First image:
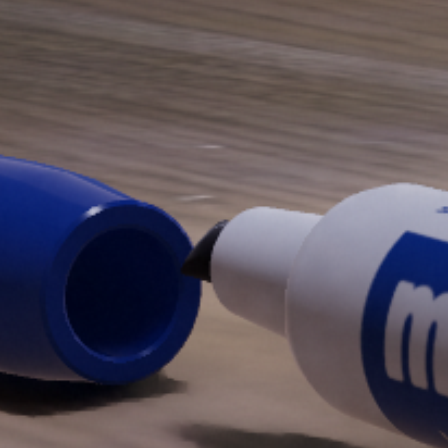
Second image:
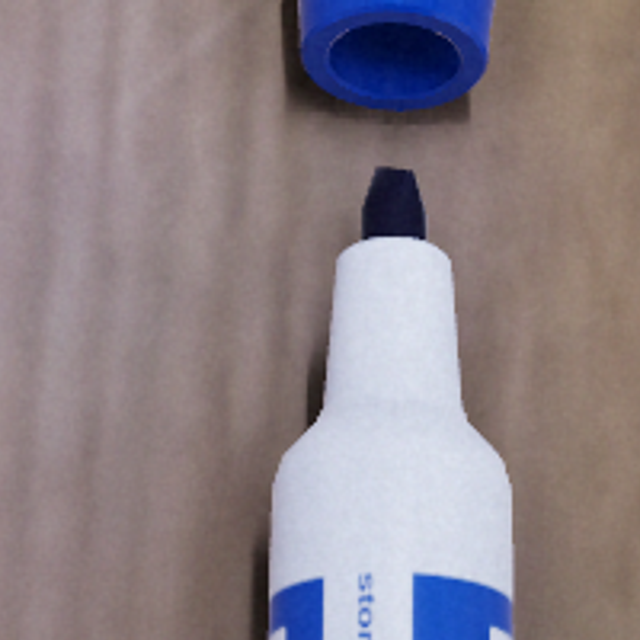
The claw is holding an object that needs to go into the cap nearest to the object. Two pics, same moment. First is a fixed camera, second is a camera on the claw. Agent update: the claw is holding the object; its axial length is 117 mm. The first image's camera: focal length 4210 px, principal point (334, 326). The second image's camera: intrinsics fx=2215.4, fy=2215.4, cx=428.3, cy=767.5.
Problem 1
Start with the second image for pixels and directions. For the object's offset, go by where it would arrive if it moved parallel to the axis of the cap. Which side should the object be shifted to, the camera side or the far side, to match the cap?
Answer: The far side, 5 mm.
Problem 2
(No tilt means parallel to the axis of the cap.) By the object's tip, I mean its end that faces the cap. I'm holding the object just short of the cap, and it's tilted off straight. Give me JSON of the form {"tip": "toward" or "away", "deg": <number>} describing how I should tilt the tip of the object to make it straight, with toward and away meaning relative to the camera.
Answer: {"tip": "away", "deg": 2.7}
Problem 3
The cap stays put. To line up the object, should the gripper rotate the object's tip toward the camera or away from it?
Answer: Rotate the tip 2.7° away from the camera.
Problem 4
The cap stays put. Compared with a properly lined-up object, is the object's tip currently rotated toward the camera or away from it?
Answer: The tip is rotated 2.7° toward the camera.
